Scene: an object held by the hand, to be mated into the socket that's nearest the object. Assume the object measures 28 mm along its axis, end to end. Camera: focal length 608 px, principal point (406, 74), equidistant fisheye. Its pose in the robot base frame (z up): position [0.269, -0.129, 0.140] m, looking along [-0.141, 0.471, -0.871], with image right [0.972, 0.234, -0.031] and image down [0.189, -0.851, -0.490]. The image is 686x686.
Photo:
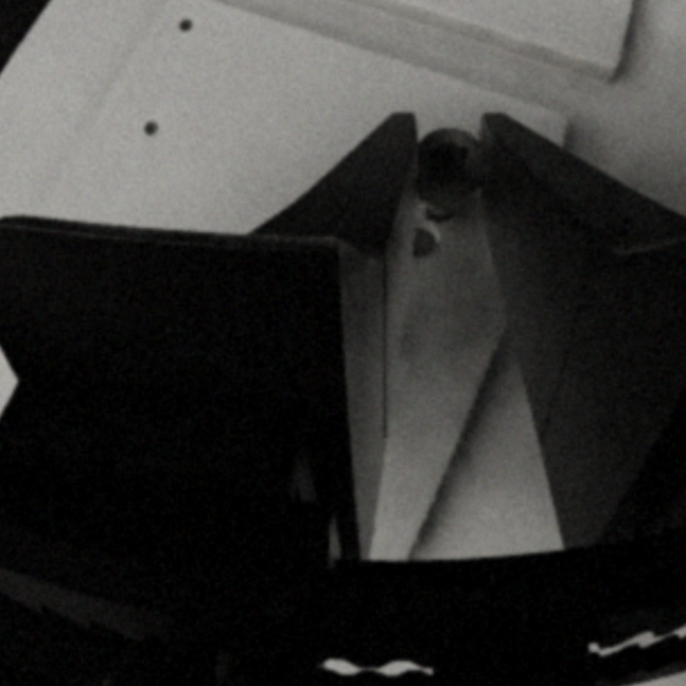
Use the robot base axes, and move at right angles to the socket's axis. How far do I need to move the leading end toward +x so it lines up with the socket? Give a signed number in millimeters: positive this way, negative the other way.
-2.6
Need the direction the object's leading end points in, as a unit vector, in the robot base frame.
[-0.07, 0.02, -1.00]
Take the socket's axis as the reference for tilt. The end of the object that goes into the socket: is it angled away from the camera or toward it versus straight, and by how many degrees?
Away from the camera, 2°
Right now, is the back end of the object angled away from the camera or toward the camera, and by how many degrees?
Toward the camera, 2 degrees
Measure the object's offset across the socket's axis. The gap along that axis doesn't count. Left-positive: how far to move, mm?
4.2 mm
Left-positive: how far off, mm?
-4.2 mm
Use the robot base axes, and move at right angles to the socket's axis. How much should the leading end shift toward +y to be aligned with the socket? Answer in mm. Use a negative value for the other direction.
-7.7
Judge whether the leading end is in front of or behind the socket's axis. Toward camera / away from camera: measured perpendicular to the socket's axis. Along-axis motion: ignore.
Behind
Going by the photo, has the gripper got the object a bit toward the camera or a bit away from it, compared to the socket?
A bit away from the camera, 7.0 mm.
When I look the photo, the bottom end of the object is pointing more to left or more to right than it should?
left
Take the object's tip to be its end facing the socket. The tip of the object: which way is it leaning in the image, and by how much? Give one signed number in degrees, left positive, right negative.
3°
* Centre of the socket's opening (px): (417, 237)
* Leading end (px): (437, 204)
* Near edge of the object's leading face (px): (437, 223)
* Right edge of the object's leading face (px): (457, 204)
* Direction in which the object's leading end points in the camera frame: [-0.03, 0.46, 0.89]
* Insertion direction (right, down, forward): [0.03, 0.49, 0.87]
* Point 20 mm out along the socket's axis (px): (415, 210)
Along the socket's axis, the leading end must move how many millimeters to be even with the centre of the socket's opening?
Unclear when looking along the axis: about 0 to 7 mm. A look from the side would help.
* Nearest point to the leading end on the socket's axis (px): (417, 236)
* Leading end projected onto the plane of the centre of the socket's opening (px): (437, 206)
